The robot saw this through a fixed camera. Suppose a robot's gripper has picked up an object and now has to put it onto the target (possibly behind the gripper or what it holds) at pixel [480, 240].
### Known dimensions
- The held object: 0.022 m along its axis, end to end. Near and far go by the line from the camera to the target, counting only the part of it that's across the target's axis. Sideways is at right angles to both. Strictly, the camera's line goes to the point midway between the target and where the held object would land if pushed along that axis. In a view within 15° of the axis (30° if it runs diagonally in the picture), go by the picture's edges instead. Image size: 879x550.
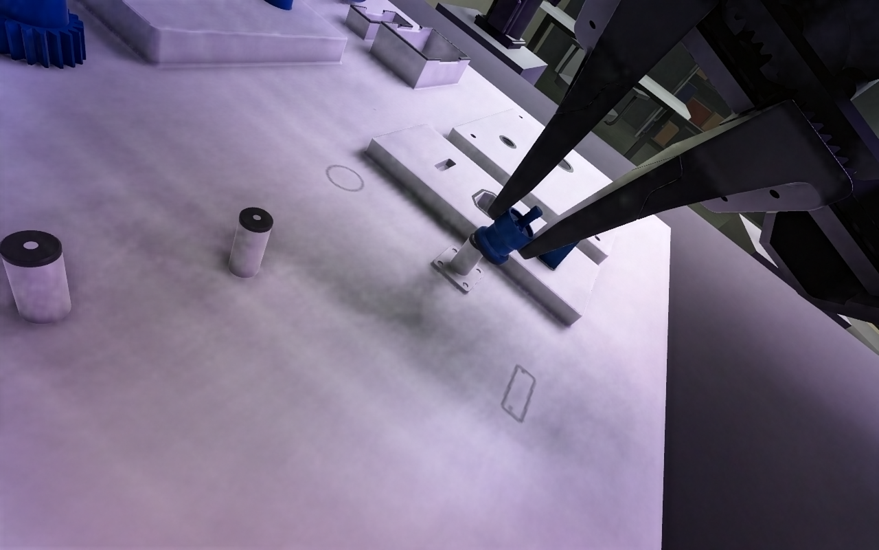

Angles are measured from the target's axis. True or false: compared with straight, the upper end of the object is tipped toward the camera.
False

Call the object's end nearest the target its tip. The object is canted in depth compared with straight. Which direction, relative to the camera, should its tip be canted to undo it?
Away from the camera

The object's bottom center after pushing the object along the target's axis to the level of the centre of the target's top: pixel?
(482, 255)

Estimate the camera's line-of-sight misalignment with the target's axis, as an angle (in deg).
59

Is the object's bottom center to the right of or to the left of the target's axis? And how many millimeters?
3.7 mm right

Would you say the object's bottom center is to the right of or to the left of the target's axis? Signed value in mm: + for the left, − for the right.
-3.7

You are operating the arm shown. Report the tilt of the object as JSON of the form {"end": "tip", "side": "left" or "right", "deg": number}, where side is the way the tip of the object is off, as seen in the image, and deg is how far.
{"end": "tip", "side": "left", "deg": 13}

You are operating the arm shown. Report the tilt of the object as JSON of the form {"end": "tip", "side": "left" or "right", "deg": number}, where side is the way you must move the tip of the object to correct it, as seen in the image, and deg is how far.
{"end": "tip", "side": "right", "deg": 13}

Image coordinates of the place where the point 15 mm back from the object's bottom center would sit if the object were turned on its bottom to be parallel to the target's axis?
(513, 216)

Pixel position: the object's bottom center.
(487, 248)

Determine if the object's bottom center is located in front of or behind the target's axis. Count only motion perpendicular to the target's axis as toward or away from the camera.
in front
